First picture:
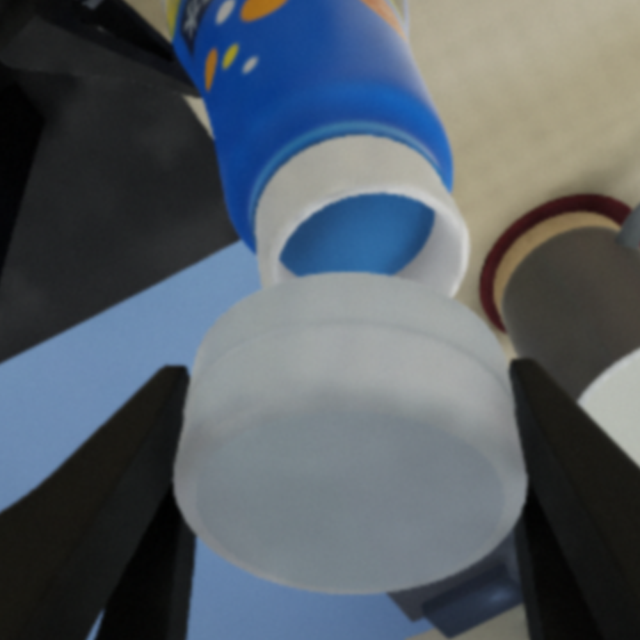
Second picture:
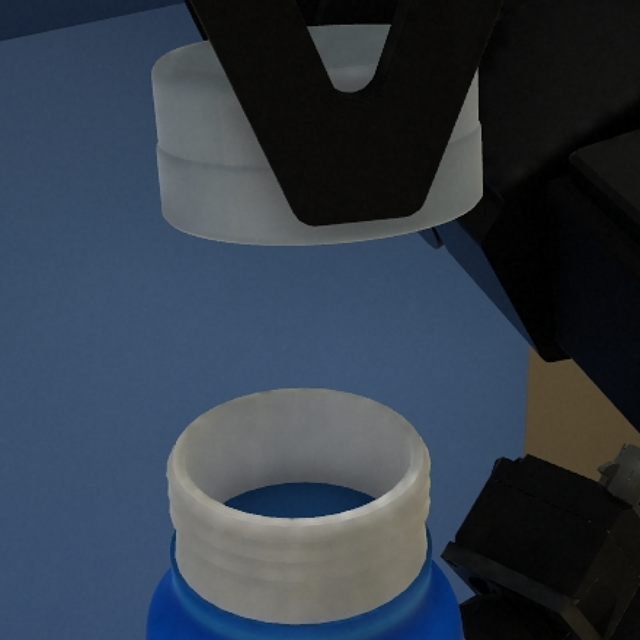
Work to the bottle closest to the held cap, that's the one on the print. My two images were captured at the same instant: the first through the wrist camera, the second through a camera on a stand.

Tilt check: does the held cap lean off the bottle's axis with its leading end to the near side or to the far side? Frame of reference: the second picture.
near side

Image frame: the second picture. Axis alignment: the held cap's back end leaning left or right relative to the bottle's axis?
left

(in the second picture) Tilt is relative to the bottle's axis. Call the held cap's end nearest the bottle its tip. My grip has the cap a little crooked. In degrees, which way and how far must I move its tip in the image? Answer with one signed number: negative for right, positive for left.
2.0°

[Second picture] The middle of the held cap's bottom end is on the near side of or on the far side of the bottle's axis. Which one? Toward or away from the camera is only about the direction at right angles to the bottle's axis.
far side
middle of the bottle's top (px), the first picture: [368, 271]
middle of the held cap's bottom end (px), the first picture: [350, 390]
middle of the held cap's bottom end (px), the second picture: [321, 203]
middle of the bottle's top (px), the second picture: [297, 452]
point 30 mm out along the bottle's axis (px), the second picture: [291, 250]
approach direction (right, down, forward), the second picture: [0.04, 0.87, 0.49]
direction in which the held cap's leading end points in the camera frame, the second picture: [0.07, 0.94, 0.32]
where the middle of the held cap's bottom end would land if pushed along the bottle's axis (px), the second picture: [326, 416]
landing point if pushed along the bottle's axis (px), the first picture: [315, 251]
